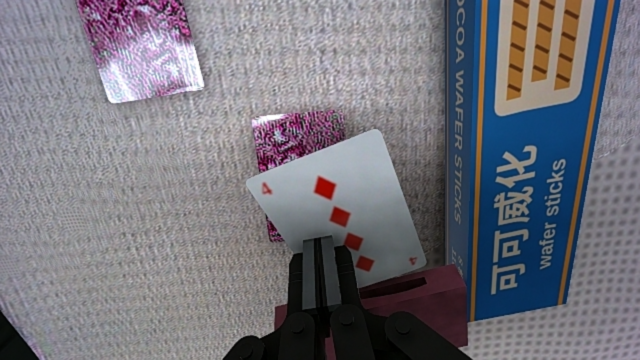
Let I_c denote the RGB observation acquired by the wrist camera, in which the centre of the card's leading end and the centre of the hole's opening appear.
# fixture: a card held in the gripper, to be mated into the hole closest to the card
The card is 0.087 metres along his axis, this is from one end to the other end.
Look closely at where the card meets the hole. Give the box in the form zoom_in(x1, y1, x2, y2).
zoom_in(240, 80, 510, 350)
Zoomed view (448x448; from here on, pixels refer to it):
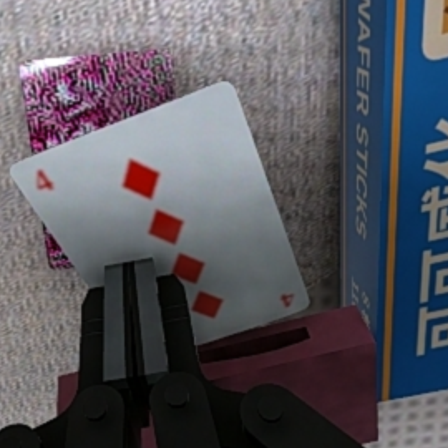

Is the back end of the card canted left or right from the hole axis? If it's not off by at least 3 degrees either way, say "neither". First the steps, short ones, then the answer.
Leading end at (225, 335)
50 mm back along its center line: (169, 230)
If it were straight, that would be at (193, 223)
The difference has a component of 24.6 px left
At about 3.75 px/mm, that's 24.6 / 3.75 = 6.6 mm
Its back end leans asin(6.6 / 50) = 8° that way, so its leading end points right
Final answer: left

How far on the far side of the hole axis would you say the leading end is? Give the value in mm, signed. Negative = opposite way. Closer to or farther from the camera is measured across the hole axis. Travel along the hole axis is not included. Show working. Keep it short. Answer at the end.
Leading end at (225, 335), hole at (214, 356)
Gap along the axis ≈ 5.3 mm
Pushed straight in, it lands at (227, 345)
Its miss has a component of 6.7 px away from the camera
Scale that way ≈ 2.72 px/mm
Offset = 6.7 / 2.72 = 2.5 mm
Final answer: 2.5
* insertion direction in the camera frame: [0.27, 0.77, 0.58]
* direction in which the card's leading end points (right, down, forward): [0.39, 0.73, 0.56]
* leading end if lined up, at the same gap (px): (210, 346)
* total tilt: 8 degrees
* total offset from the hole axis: 5.8 mm
